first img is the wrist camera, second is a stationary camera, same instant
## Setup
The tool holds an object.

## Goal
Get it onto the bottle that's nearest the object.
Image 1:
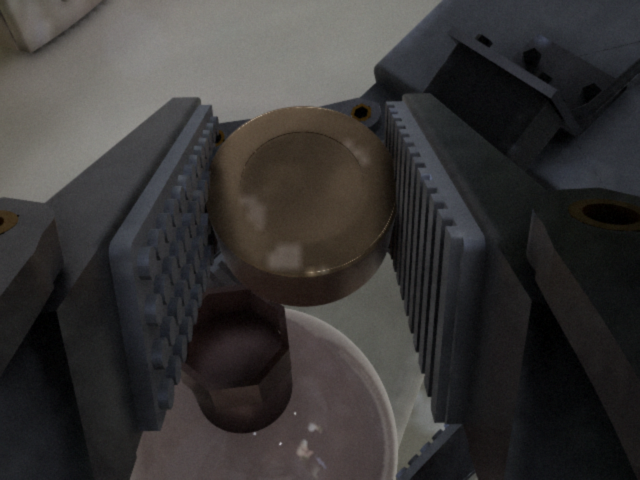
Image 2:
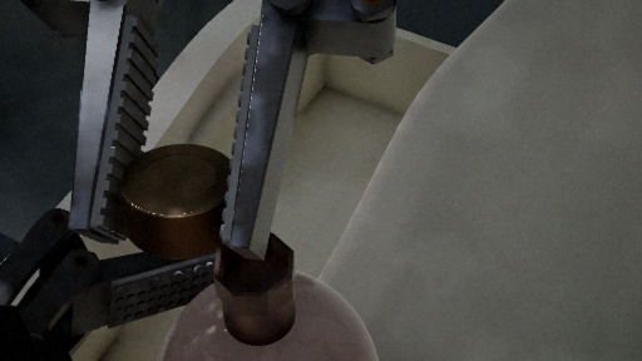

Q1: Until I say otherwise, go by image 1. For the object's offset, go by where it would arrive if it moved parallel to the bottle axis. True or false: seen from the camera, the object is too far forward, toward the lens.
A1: False
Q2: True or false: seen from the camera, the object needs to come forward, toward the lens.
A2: True
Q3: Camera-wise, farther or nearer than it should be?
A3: Farther
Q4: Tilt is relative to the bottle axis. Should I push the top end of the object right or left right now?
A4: Right
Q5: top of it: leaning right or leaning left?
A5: left
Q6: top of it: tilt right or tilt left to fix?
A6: right
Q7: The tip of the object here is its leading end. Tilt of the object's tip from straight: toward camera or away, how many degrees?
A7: Away, 10°
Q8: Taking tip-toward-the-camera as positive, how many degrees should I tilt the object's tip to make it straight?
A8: 10 degrees
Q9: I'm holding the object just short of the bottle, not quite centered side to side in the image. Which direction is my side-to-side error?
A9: Rightward.
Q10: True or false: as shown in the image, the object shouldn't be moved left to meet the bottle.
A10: False
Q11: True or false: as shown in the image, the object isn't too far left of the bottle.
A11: True
